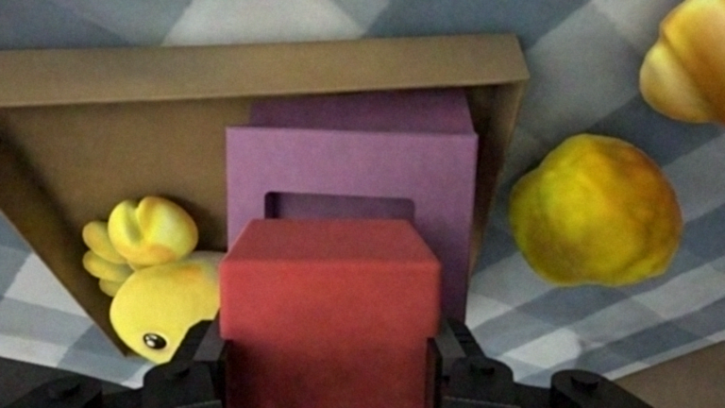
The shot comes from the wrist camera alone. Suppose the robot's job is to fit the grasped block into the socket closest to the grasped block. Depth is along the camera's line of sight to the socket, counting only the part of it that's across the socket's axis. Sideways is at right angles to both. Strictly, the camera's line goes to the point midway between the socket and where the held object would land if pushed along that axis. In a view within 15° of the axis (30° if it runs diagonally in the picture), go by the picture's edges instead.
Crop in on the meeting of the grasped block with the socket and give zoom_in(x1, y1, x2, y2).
zoom_in(210, 108, 510, 408)
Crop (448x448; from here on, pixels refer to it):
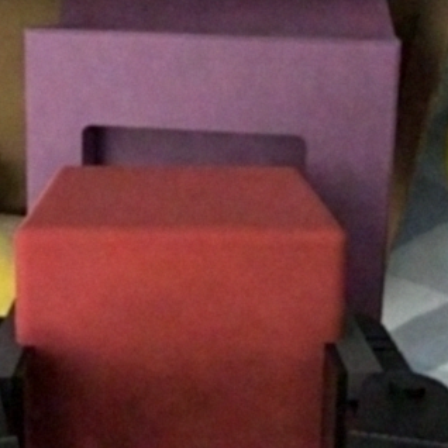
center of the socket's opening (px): [190, 241]
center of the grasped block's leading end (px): [177, 281]
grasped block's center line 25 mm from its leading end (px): [178, 328]
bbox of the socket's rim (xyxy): [81, 123, 307, 356]
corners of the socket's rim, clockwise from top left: [81, 123], [307, 135], [296, 356], [82, 338]
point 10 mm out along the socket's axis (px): [181, 255]
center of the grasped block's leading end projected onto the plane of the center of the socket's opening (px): [190, 258]
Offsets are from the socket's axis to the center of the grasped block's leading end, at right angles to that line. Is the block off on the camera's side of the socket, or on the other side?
the other side
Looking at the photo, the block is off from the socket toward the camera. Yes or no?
No
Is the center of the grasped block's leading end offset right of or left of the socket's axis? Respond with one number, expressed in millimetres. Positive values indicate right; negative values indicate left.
2
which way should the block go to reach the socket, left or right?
left
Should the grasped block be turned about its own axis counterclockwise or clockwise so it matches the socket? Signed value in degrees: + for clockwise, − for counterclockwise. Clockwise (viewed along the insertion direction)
0
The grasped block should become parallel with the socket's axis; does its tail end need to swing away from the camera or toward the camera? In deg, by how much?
6° away
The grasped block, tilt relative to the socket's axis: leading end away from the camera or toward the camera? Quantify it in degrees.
6° away
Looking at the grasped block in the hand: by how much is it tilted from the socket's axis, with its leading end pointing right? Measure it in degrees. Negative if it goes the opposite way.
-10
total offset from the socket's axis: 4 mm
